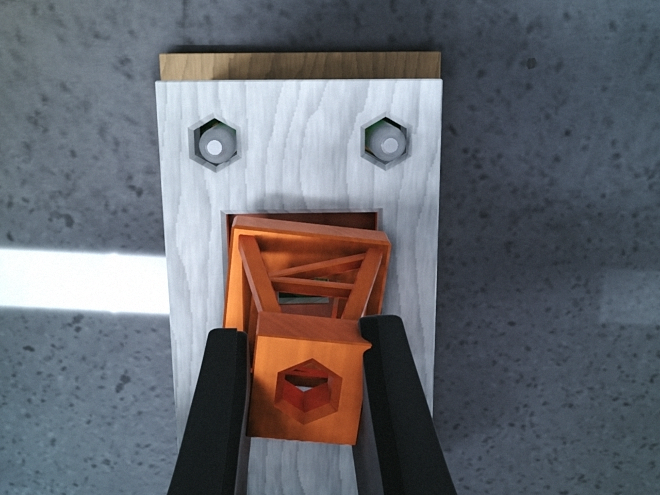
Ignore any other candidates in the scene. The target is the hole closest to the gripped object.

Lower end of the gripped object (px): (302, 293)
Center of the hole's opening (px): (303, 286)
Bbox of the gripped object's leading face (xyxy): [221, 214, 386, 367]
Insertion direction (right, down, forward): [-0.04, -0.23, 0.97]
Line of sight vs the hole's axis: 17 degrees
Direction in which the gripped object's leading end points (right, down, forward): [-0.06, -0.29, 0.95]
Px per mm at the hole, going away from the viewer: 4.6
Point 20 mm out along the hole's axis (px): (303, 318)
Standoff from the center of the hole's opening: 5 mm
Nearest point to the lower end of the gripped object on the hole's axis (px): (303, 293)
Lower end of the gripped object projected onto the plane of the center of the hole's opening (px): (302, 287)
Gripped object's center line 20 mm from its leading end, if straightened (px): (302, 327)

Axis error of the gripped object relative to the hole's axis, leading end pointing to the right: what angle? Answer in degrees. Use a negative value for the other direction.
-1

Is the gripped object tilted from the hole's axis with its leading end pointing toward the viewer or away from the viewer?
Toward

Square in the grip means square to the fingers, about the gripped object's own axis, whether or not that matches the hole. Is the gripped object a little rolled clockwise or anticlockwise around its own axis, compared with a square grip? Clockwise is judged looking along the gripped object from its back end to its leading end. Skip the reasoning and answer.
Clockwise

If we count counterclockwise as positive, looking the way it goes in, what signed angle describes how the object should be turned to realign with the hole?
7°

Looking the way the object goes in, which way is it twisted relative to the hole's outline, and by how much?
Clockwise, 7°
